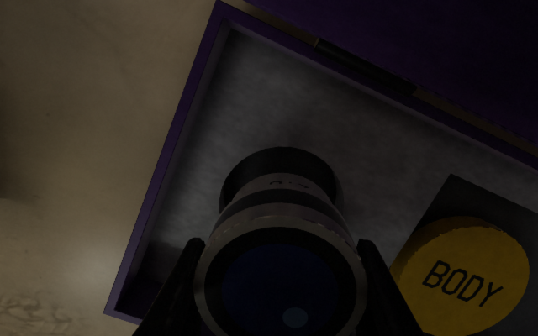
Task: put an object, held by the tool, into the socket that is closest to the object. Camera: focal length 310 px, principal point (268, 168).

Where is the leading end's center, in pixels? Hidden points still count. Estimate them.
(281, 223)

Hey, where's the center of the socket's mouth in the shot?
(281, 207)

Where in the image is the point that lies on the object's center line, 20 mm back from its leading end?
(280, 248)

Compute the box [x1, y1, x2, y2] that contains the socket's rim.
[219, 147, 343, 261]

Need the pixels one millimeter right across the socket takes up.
2.2

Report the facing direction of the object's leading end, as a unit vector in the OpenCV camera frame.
[0.05, -0.30, 0.95]

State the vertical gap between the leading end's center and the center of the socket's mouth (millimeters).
5.1 mm

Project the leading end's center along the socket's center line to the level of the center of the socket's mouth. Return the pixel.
(280, 218)

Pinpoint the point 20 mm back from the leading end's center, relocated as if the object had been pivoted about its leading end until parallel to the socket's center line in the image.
(283, 247)

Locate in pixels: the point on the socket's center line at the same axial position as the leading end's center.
(282, 212)

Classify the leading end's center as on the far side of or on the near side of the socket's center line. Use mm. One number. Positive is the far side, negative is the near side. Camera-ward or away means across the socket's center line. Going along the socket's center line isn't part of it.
5.6

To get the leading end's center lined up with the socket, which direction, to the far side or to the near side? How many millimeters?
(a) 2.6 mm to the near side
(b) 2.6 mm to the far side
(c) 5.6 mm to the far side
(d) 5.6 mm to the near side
d

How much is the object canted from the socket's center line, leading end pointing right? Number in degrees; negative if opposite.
4

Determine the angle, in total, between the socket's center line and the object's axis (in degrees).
4°
